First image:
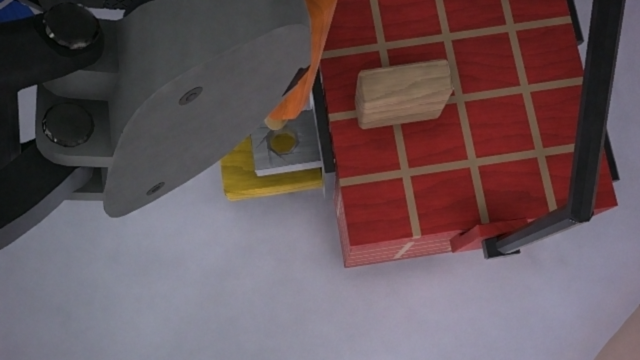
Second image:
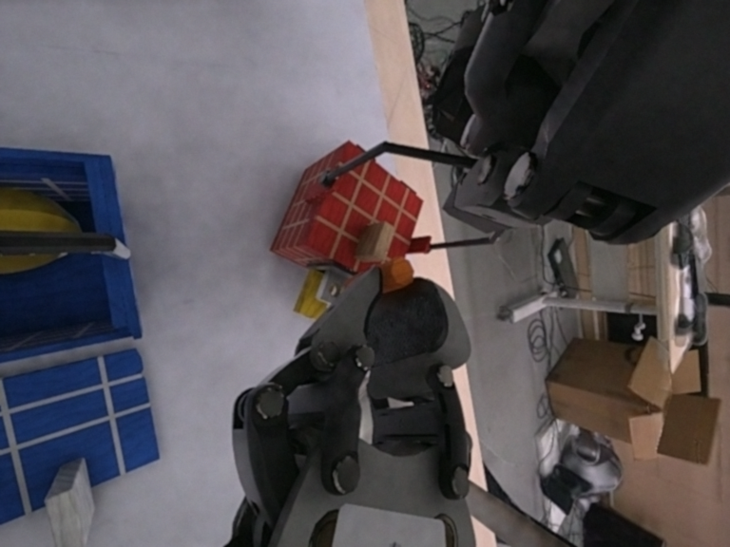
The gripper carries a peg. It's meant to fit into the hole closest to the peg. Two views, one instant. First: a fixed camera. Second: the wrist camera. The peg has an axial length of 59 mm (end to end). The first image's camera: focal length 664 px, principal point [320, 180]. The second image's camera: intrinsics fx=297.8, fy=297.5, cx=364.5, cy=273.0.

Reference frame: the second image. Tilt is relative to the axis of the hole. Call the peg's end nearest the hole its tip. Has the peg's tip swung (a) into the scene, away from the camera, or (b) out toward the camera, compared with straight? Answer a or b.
a

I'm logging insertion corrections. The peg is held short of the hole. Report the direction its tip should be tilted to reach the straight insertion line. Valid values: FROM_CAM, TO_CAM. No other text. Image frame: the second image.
TO_CAM

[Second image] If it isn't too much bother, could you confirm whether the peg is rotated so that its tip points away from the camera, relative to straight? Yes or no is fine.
Yes

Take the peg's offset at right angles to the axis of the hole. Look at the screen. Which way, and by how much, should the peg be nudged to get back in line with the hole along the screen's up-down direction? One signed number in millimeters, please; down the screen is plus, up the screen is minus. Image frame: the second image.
-1 mm

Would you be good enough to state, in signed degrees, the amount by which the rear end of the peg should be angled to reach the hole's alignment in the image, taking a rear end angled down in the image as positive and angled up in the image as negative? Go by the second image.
+12°

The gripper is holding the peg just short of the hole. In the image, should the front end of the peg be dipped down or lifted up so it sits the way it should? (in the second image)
up

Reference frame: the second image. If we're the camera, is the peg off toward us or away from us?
toward us
